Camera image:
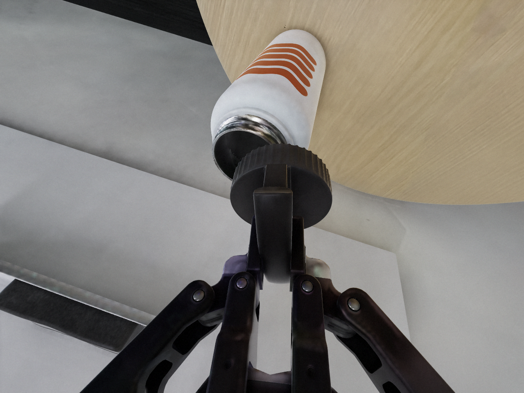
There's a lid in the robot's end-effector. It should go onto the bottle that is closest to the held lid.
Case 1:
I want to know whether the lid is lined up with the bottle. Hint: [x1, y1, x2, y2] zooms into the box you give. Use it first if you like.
[180, 50, 440, 310]
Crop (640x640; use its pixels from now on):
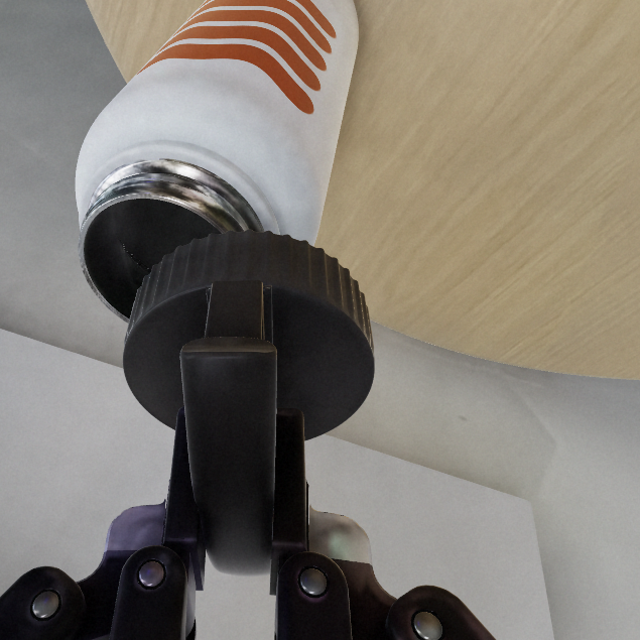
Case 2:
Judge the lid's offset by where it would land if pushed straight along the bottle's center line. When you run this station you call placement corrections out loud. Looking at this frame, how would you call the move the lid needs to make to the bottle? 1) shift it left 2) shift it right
1
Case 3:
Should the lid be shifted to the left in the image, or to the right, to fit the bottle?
It should be shifted to the left.
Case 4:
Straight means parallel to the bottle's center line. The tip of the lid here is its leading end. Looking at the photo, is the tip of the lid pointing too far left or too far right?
It's pointing too far left.
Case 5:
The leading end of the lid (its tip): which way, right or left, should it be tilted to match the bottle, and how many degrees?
Right, 9°
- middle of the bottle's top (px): (161, 275)
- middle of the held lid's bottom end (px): (248, 327)
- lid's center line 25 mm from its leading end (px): (244, 392)
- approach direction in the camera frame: [0.26, -0.71, 0.65]
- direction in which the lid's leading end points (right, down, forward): [0.09, -0.74, 0.67]
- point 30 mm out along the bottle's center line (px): (128, 340)
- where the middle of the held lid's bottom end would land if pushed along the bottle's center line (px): (256, 299)
